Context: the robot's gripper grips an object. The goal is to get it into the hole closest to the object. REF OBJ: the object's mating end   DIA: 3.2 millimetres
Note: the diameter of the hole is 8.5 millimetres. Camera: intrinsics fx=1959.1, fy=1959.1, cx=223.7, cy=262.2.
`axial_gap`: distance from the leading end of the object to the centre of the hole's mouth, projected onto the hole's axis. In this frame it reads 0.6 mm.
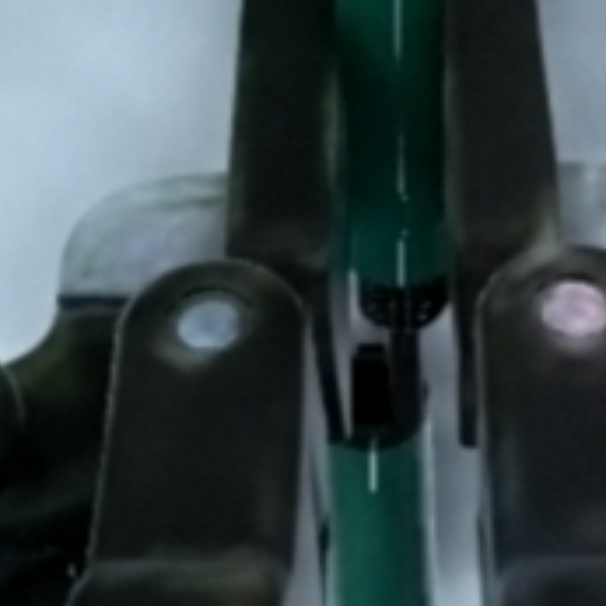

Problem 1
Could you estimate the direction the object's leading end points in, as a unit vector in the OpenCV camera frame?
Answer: [0.10, 0.70, 0.71]
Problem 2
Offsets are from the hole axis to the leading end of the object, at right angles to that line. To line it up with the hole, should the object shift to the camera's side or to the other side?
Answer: the other side
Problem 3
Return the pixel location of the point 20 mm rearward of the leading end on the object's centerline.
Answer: (401, 263)
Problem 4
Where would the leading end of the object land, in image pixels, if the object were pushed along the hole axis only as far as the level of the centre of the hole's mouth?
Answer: (407, 414)
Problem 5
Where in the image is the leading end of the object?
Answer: (407, 410)
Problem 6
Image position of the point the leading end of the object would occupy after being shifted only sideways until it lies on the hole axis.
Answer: (370, 388)
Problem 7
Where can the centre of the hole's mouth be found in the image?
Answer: (370, 392)
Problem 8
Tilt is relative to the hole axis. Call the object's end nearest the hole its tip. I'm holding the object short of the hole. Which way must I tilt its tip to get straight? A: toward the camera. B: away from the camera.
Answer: A
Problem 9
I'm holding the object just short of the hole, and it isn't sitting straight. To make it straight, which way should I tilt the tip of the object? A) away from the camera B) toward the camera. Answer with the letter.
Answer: B
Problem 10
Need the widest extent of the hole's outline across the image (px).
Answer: 89
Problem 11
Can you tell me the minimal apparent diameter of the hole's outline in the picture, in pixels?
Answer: 63
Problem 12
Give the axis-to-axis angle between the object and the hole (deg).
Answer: 3.9
